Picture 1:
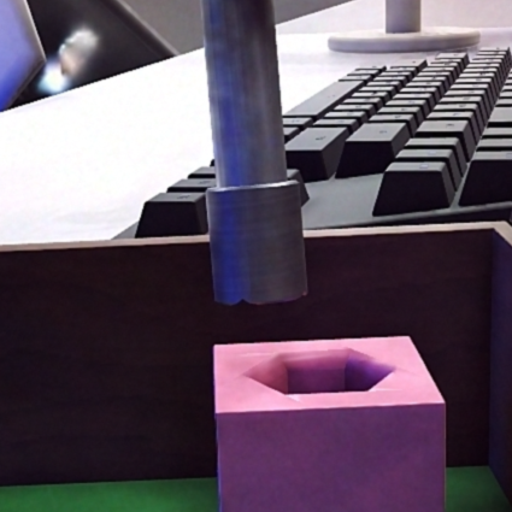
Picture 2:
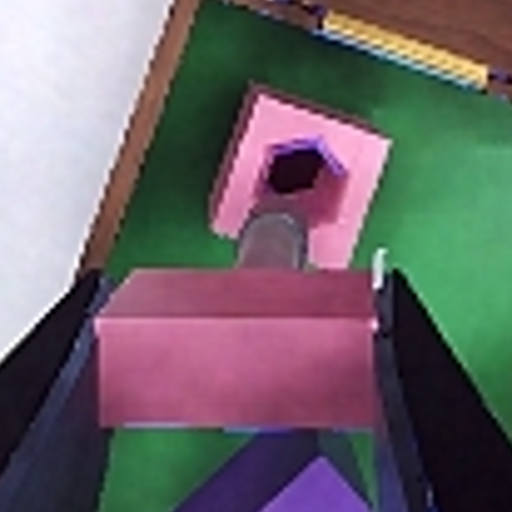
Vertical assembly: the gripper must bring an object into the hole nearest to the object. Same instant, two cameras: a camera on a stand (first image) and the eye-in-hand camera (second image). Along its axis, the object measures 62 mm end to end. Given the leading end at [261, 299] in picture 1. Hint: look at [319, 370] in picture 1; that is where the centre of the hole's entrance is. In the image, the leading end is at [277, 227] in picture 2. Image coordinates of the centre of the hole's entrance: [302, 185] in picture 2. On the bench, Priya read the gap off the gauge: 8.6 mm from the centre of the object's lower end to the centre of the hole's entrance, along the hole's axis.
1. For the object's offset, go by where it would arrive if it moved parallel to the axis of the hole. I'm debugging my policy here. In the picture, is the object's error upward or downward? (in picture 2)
Downward
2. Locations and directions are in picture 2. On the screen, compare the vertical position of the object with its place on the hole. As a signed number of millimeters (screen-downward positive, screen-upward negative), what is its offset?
+5.3 mm
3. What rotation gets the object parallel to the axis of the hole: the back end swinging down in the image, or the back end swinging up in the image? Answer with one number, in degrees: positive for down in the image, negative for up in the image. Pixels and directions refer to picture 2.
0.6
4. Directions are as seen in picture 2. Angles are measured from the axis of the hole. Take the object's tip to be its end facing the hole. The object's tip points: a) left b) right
b
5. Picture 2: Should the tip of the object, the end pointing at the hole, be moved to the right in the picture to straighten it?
No
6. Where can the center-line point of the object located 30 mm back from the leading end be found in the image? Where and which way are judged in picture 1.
[240, 50]
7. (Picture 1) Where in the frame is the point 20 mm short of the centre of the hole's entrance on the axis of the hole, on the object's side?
[316, 209]
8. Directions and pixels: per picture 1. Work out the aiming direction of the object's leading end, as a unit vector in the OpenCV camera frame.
[0.09, 0.99, 0.14]
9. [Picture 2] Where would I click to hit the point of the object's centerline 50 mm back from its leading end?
[247, 332]
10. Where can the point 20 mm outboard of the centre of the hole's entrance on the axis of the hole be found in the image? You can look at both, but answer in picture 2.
[315, 211]
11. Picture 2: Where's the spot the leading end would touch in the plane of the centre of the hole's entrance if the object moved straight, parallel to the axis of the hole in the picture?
[273, 215]
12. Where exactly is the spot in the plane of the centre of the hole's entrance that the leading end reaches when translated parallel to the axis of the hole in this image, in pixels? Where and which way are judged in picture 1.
[263, 365]
